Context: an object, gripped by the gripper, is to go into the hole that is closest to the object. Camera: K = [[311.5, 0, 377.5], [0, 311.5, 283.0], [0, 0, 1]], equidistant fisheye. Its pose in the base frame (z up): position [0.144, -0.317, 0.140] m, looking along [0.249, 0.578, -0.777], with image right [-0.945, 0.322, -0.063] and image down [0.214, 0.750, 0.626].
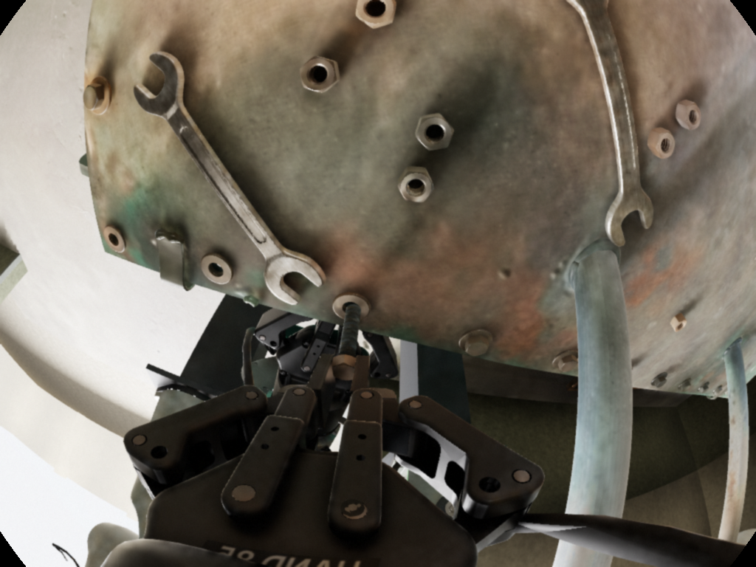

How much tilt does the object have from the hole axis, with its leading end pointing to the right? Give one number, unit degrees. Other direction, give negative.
-1.1
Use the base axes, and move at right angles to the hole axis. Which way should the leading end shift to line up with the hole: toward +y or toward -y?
+y
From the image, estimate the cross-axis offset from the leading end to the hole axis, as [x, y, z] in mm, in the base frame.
[2.8, 1.6, 0.0]
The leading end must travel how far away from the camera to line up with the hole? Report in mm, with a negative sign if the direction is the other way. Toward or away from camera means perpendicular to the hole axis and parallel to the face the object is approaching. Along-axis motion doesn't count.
+3
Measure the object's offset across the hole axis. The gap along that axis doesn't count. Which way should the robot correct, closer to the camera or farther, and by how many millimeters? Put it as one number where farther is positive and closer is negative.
+3 mm
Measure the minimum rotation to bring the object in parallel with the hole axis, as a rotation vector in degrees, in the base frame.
[1, 0, 0]
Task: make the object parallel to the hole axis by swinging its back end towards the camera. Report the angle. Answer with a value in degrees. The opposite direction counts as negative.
+1.0
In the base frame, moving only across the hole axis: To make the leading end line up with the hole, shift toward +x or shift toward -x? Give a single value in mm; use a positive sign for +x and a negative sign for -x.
+3
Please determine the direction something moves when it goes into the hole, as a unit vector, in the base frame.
[0.00, 0.00, -1.00]
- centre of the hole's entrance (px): [351, 308]
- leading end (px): [353, 308]
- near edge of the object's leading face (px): [354, 303]
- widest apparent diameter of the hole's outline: 18 px
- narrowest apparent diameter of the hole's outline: 13 px
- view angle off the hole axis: 44.2°
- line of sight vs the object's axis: 45.2°
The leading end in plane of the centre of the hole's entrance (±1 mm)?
no
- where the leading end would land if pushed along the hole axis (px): [354, 305]
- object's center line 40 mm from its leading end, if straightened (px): [344, 361]
